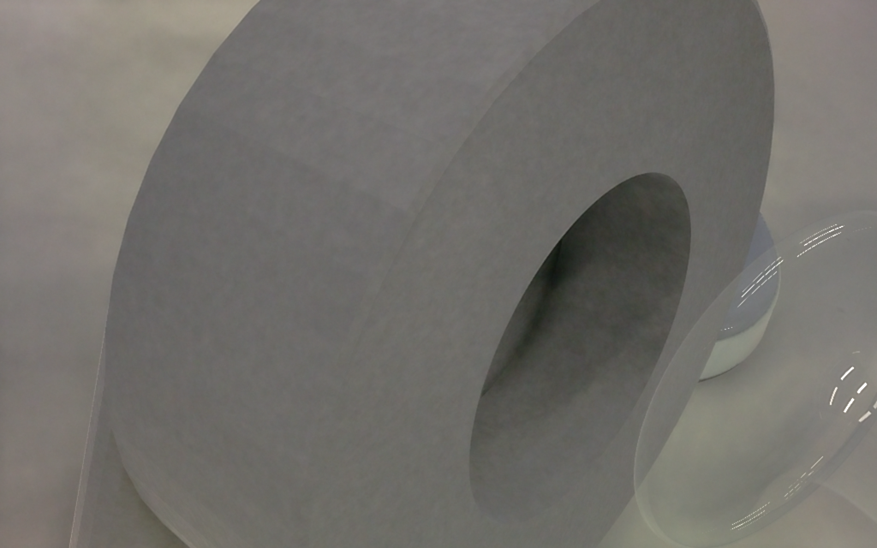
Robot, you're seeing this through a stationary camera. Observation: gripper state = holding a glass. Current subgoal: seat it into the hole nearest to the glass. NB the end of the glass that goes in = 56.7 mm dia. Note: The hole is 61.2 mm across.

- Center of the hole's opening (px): (591, 354)
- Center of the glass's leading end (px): (774, 381)
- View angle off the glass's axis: 64°
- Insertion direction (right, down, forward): [-0.75, -0.38, 0.54]
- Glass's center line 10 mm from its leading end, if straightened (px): (841, 412)
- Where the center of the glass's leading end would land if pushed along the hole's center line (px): (621, 309)
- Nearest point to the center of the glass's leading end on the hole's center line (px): (744, 432)
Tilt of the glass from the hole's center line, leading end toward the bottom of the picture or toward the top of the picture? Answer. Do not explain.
Up
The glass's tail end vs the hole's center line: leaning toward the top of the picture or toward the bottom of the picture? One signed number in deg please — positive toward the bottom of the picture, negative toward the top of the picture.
9
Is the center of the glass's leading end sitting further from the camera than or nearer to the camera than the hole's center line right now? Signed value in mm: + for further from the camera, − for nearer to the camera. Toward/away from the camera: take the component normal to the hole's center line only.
2.7
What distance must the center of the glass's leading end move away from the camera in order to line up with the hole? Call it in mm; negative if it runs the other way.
-2.7
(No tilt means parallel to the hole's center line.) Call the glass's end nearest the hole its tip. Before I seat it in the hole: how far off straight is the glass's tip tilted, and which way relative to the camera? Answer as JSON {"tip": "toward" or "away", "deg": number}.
{"tip": "away", "deg": 14}
